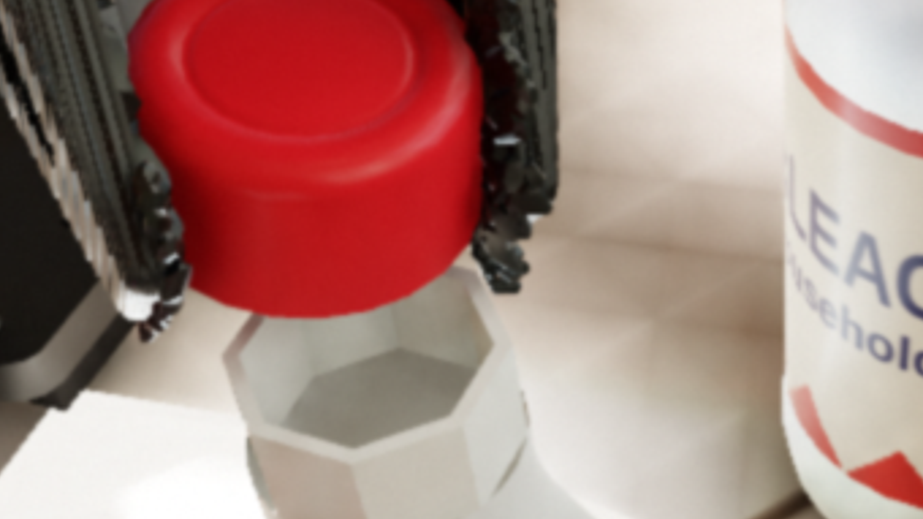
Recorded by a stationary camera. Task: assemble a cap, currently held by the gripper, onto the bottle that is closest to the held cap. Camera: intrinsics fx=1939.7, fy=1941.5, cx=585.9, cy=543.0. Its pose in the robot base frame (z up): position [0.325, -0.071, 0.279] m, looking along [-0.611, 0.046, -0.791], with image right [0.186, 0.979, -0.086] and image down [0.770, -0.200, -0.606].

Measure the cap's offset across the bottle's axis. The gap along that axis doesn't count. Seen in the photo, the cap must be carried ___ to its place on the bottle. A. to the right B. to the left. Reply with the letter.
A
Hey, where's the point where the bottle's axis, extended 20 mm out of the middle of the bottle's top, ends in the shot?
(318, 163)
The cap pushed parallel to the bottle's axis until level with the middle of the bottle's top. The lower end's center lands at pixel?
(321, 237)
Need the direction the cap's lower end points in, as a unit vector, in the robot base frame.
[-0.06, -0.15, -0.99]
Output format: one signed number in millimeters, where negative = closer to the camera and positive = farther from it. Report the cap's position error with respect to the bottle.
14.5
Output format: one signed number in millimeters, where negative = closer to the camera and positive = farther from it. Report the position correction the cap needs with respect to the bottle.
-14.5
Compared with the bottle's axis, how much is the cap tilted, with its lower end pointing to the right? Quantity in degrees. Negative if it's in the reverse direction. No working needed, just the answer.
-9
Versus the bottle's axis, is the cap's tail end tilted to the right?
Yes
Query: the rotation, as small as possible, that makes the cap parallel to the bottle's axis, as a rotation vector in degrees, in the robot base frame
[9, -3, 0]
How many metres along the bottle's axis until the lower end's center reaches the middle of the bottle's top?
0.0055 m
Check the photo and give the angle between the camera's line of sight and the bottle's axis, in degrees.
45
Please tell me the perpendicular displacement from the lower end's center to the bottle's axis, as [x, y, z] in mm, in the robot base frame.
[14.3, 2.3, 0.0]
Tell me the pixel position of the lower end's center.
(308, 189)
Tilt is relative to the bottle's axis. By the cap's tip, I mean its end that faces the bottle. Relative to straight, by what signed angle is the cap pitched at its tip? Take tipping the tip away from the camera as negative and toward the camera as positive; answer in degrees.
-4°
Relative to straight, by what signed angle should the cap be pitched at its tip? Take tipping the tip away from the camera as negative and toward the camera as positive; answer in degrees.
+4°
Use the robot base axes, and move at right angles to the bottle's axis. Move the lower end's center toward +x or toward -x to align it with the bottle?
+x
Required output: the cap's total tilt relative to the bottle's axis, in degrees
9
